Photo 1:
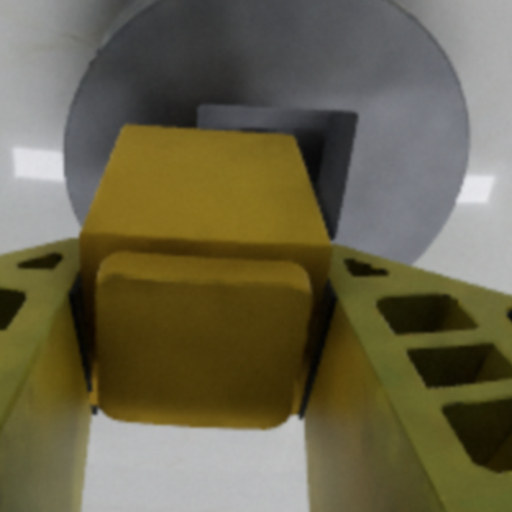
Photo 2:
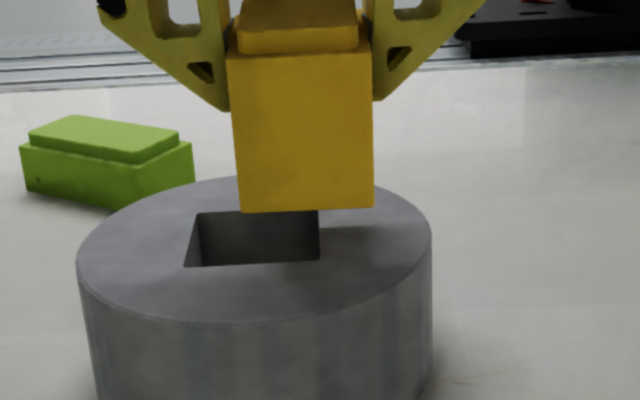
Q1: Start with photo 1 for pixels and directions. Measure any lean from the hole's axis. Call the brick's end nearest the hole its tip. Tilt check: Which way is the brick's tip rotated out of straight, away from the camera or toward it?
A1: The tip is rotated 6° away from the camera.
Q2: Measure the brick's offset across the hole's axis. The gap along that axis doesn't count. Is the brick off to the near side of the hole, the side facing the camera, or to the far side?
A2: near
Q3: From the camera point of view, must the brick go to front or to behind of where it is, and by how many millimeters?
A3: To behind, 4.1 mm
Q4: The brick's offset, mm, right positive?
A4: -14.1 mm
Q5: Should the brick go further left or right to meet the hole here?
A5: right
